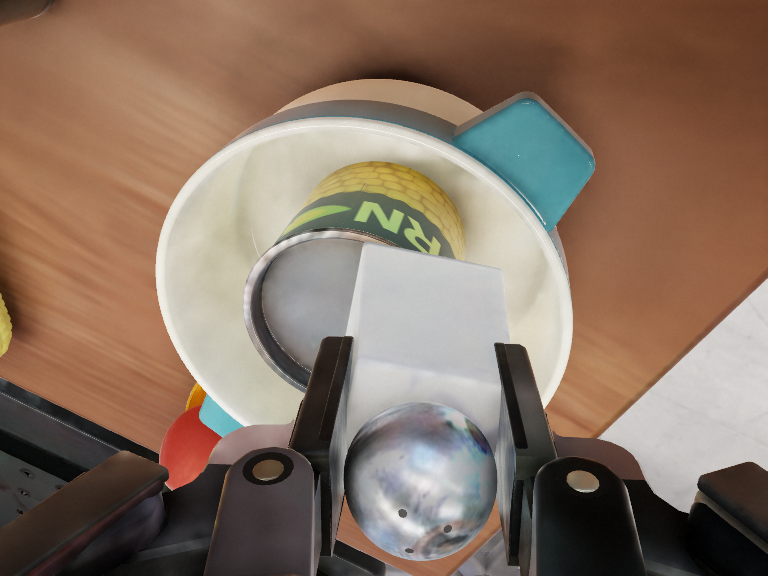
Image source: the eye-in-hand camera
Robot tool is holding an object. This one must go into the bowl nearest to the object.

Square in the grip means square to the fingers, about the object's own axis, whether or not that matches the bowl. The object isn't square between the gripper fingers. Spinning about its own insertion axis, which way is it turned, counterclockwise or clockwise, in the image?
clockwise
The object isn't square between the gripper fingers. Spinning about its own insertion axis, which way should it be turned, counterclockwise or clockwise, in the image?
counterclockwise
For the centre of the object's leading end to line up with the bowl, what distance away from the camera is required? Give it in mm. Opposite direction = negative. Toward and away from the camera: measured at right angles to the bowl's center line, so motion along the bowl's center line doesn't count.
19.7
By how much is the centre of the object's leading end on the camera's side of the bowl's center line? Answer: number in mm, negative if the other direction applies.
19.7
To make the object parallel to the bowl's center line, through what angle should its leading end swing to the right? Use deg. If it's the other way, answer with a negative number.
5
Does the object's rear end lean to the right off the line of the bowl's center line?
Yes
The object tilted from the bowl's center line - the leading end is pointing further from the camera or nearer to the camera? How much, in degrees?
11° further
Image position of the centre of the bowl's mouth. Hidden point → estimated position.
(353, 328)
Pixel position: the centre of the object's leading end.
(420, 310)
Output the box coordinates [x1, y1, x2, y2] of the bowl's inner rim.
[162, 131, 561, 471]
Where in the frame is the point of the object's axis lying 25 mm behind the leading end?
(420, 355)
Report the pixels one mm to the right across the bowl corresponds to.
3.4
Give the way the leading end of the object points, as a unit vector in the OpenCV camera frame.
[0.05, -0.38, 0.92]
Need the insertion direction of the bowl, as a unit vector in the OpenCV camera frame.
[0.19, -0.52, 0.83]
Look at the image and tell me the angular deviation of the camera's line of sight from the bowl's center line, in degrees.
38
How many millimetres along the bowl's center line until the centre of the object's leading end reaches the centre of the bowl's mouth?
8.5 mm
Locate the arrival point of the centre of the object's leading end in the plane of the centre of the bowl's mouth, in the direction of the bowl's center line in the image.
(424, 293)
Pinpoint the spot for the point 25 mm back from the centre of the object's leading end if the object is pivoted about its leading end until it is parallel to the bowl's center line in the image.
(405, 369)
